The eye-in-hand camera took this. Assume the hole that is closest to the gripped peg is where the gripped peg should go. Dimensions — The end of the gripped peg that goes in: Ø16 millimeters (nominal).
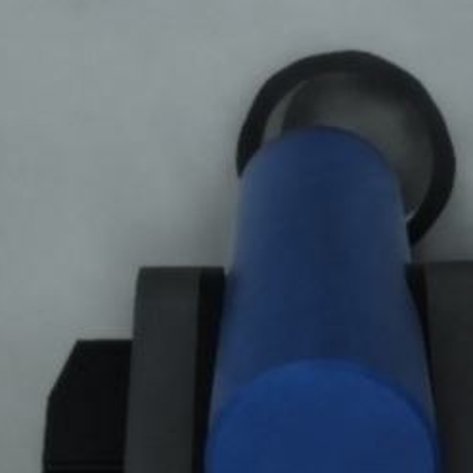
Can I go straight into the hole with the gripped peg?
Not yet. Swing the gripped peg's back end 13° left and 8° toward the top of the picture, pivoting on its leading end. Move the gripped peg 2 mm right and 3 mm toward the top of the picture. Then push it straight in.
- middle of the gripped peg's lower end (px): [318, 201]
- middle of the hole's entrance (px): [345, 159]
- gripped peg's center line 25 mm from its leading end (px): [318, 310]
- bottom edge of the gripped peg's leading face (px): [318, 277]
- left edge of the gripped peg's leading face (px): [236, 204]
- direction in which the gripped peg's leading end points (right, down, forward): [0.00, -0.38, 0.93]
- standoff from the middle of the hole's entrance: 4 mm
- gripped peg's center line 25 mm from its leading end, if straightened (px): [247, 267]
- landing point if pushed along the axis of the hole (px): [328, 192]
